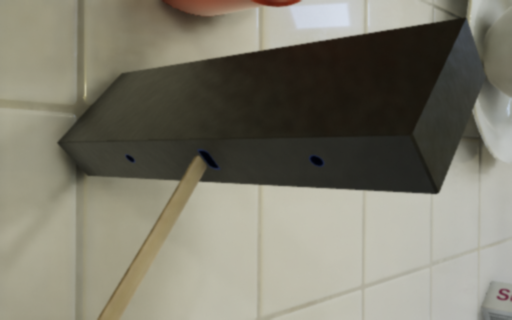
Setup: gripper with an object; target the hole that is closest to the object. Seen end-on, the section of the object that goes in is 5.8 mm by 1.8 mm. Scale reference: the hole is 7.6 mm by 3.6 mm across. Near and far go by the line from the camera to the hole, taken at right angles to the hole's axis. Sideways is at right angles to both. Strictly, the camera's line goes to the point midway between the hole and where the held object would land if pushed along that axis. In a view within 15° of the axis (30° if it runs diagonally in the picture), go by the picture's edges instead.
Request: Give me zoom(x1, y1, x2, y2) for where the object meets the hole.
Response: zoom(130, 110, 240, 220)
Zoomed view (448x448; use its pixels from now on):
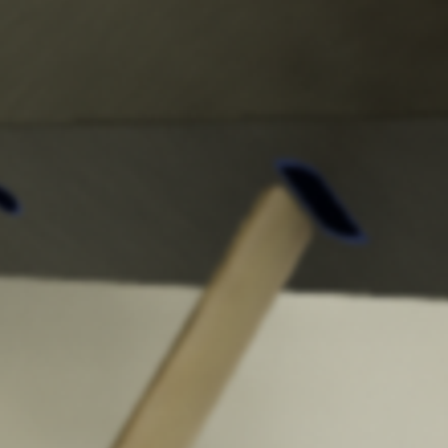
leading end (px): (291, 206)
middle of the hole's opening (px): (320, 201)
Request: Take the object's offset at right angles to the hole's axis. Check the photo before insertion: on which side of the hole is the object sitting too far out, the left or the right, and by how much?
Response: The left, 2 mm
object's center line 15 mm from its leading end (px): (196, 358)
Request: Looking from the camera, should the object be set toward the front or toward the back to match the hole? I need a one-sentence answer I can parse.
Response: It should be set toward the back.
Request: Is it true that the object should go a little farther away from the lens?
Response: Yes
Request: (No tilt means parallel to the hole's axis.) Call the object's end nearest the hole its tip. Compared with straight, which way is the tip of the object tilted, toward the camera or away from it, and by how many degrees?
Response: Away from the camera, 5.0°
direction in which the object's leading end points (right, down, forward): [0.39, -0.71, 0.58]
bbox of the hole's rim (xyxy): [281, 166, 359, 236]
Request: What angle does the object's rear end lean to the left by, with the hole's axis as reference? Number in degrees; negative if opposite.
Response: -3.2
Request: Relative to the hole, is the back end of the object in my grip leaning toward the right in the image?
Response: Yes
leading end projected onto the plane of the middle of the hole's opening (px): (309, 181)
